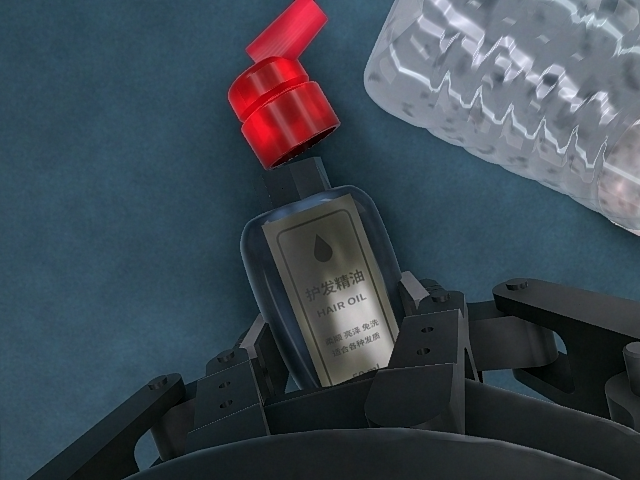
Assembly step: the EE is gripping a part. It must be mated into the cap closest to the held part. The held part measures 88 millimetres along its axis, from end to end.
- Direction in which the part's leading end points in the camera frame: [-0.34, -0.93, -0.11]
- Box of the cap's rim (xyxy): [270, 126, 336, 167]
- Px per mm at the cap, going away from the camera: 0.3
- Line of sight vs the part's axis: 85°
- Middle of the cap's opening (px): (303, 147)
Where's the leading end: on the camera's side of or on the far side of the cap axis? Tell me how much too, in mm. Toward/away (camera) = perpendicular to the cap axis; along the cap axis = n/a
Unclear from this view: somewhere between 9.0 mm to the camera's side and 5.0 mm to the far side. I'd look again from closer, or from another side.
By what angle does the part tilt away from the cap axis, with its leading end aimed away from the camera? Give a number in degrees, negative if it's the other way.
1
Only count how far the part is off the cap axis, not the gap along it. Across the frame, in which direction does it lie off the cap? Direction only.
left
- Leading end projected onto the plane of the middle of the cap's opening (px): (281, 160)
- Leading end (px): (286, 168)
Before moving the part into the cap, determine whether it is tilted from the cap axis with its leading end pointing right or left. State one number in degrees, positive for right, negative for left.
11
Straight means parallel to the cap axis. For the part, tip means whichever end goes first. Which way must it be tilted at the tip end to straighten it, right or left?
left
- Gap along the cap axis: 3.2 mm
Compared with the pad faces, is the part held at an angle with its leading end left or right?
Left
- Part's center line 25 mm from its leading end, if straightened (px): (322, 227)
